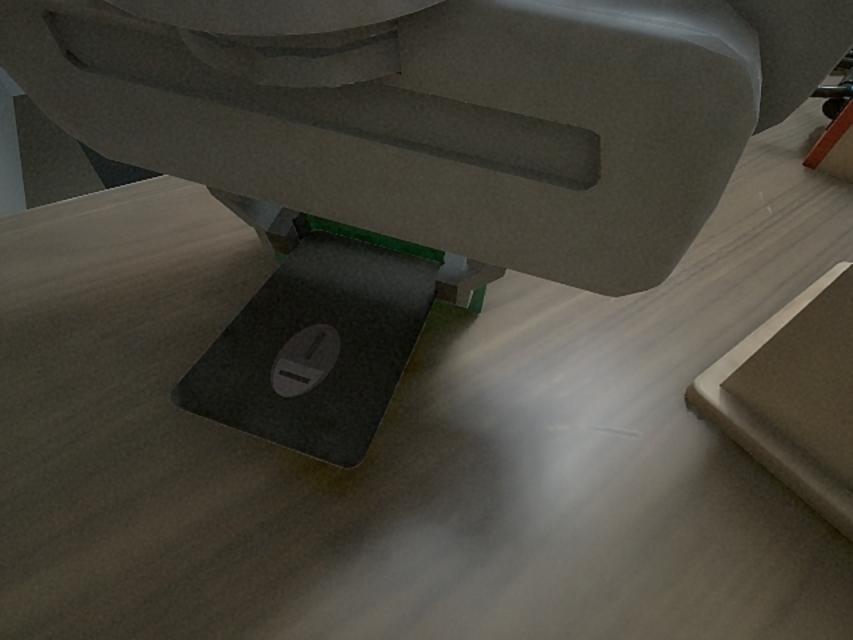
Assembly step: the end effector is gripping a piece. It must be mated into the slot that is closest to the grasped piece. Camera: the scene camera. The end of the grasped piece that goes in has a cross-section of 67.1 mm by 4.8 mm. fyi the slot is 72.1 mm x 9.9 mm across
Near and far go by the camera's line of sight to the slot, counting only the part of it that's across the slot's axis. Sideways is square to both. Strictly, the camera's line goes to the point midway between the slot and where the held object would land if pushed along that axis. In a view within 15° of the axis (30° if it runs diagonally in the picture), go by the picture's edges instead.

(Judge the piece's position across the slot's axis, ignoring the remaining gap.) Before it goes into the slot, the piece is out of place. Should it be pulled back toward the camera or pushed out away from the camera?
Pushed out

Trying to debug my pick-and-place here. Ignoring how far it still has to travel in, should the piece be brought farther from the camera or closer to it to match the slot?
Farther

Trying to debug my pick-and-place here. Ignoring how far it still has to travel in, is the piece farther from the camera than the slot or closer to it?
Closer

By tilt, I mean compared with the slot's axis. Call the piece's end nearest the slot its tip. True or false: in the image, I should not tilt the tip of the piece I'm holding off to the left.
False

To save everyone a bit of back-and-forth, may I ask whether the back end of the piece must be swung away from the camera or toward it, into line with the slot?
Away
